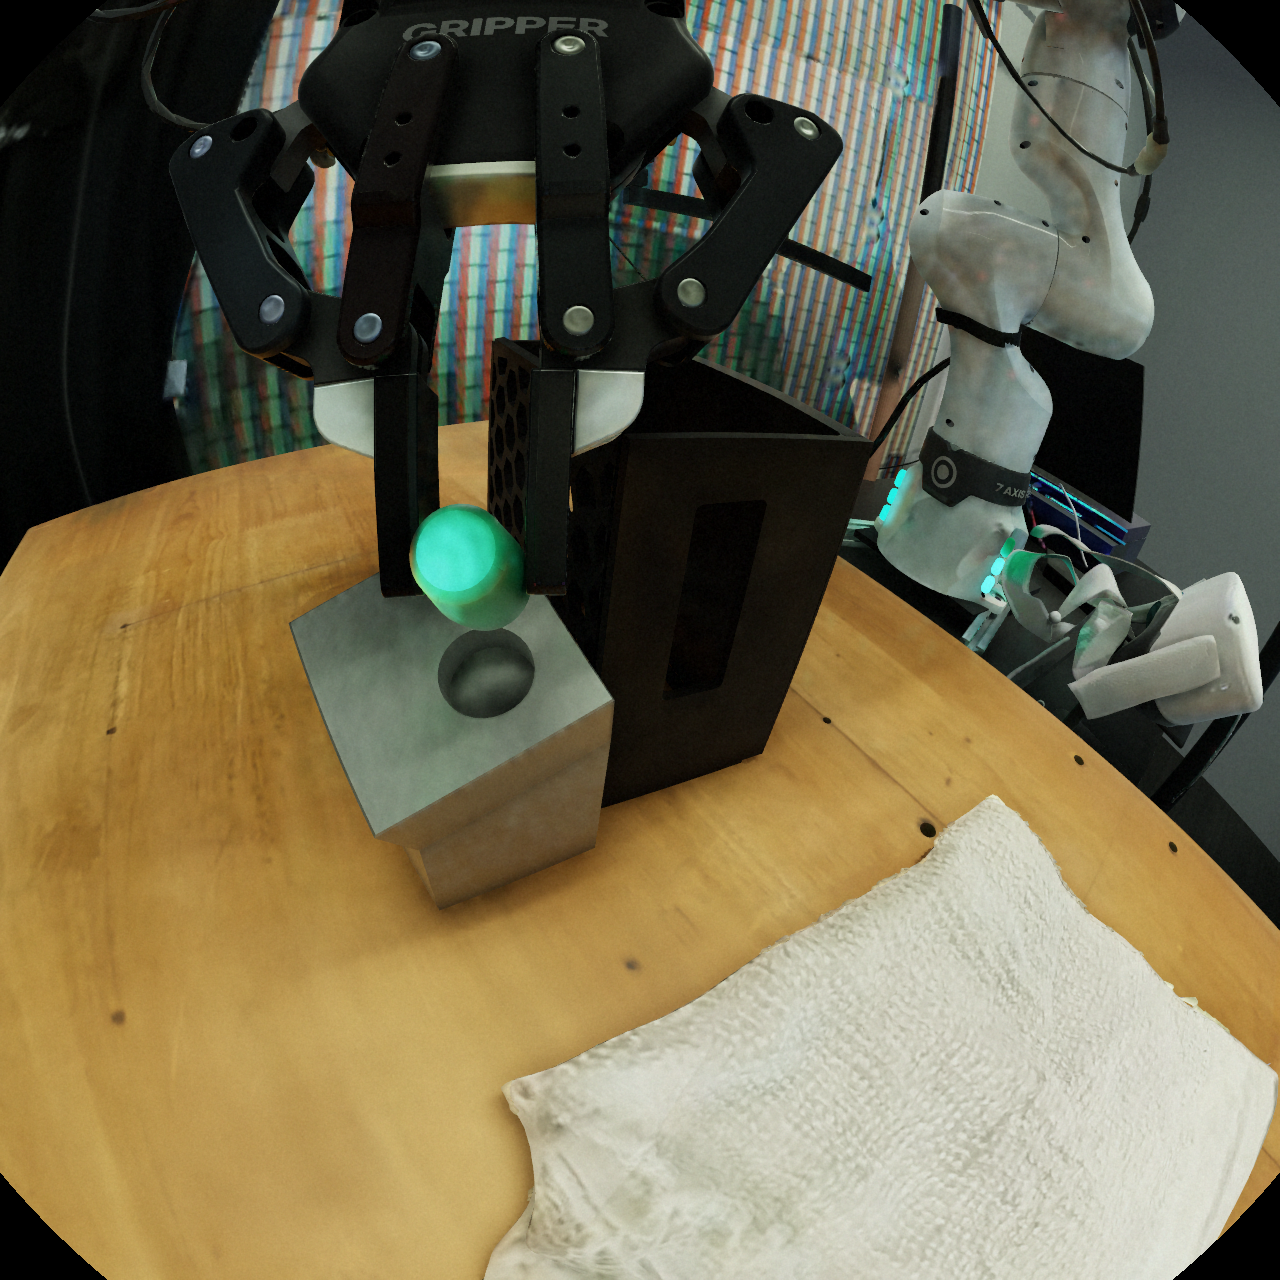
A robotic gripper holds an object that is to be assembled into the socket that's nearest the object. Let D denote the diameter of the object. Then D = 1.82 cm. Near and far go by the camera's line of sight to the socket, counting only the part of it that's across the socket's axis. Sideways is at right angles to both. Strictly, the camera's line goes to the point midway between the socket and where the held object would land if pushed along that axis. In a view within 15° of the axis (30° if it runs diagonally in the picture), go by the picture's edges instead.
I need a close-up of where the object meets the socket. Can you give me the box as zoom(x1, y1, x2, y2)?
zoom(280, 330, 800, 850)
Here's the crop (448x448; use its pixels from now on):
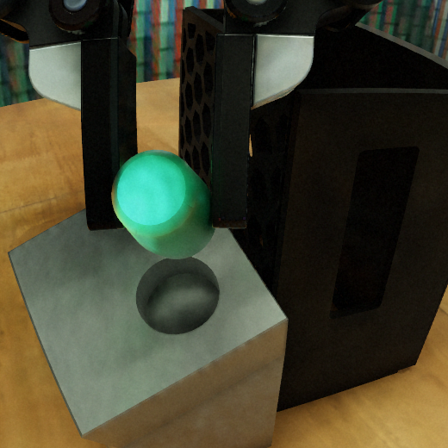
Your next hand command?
Tilt the object's tail end 8° right and 22° to the far side, pivoting on its leading end. Move the object 6.5 mm left and 6.7 mm to the near side. Then push it straight in.
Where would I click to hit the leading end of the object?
(177, 219)
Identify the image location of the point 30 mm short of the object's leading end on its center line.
(147, 198)
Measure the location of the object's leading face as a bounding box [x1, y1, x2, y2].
[139, 179, 216, 258]
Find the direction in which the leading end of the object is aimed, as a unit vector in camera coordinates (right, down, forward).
[-0.10, 0.02, 0.99]
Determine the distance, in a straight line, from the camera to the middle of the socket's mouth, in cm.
12.8 cm
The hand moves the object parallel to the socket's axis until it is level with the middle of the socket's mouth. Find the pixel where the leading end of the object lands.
(191, 262)
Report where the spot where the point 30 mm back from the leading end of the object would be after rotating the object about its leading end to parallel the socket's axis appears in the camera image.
(150, 131)
